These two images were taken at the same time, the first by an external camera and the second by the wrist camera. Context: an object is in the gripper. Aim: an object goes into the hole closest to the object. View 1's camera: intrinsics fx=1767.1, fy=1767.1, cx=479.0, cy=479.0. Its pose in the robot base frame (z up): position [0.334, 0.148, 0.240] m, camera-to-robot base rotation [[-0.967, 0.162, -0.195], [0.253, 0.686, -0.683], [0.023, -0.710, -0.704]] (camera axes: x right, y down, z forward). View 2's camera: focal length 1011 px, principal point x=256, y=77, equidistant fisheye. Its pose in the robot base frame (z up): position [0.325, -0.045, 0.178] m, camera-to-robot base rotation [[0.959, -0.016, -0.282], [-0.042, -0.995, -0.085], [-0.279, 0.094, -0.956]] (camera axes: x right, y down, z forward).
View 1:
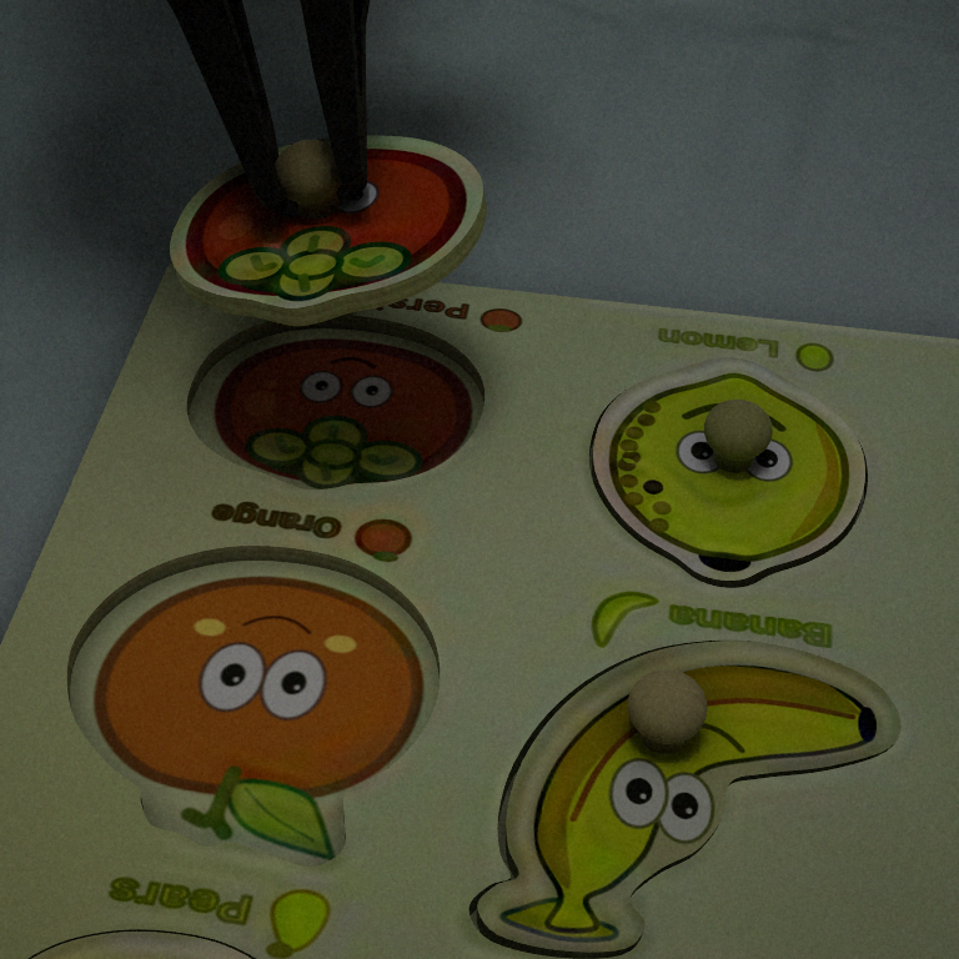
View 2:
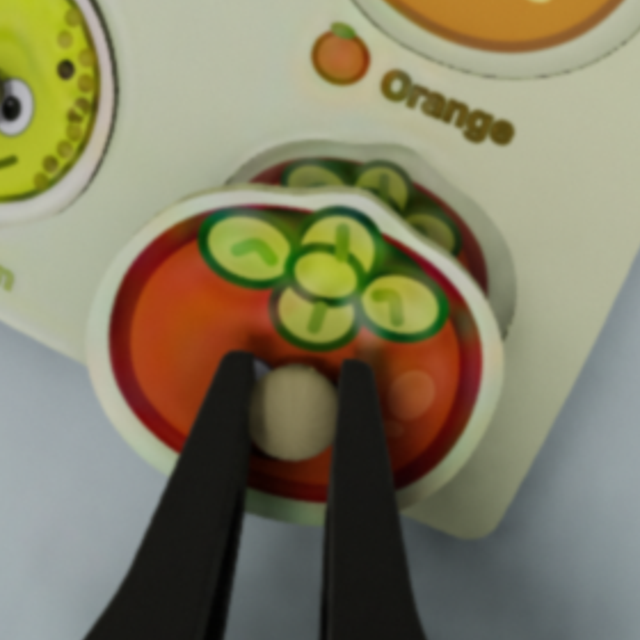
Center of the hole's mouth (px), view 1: x=336, y=395
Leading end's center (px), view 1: x=330, y=233
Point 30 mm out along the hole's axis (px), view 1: x=330, y=267
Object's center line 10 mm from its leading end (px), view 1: x=317, y=185
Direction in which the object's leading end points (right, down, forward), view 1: [0.16, 0.70, 0.69]
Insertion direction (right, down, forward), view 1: [-0.02, 0.71, 0.70]
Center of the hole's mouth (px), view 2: x=350, y=284
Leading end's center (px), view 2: x=294, y=354
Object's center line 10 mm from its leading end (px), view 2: x=288, y=387
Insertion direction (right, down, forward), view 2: [0.28, -0.09, 0.96]
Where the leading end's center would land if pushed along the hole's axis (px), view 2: x=351, y=272
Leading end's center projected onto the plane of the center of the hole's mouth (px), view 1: x=338, y=402
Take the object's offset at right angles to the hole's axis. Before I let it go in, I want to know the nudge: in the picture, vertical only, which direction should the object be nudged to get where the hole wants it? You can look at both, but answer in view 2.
Down
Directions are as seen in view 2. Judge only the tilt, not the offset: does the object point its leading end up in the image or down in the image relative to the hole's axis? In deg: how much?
2 degrees up
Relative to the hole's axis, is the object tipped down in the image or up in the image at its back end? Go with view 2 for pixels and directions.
Down
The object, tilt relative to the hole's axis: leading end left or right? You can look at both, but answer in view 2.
Left
